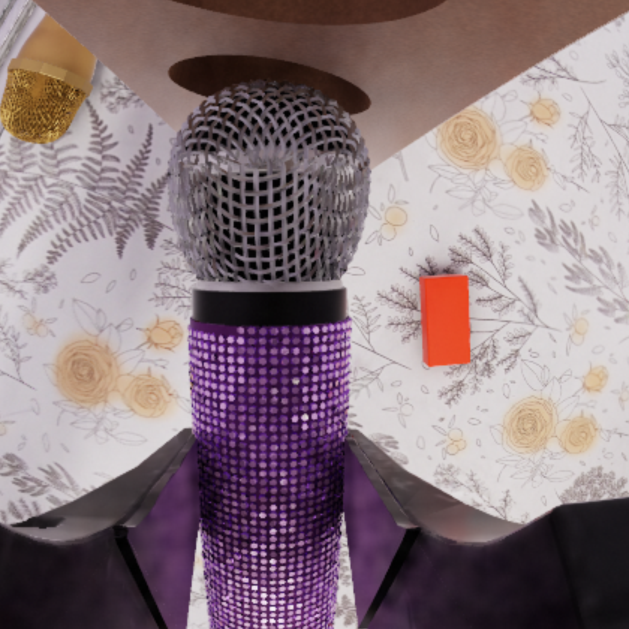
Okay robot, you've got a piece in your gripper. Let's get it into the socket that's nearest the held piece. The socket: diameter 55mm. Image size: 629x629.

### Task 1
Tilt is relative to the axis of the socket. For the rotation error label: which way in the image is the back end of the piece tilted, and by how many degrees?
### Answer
Right, 9°
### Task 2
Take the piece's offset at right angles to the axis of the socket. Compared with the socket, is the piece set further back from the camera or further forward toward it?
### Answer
Further forward
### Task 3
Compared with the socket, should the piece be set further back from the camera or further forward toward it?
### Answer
Further back
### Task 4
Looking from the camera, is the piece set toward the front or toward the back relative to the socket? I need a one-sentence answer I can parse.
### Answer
It is set toward the front.
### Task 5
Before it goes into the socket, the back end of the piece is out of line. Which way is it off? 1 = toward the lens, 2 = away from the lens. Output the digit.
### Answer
1
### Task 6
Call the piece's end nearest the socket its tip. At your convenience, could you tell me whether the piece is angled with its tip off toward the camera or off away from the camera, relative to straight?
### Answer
Away
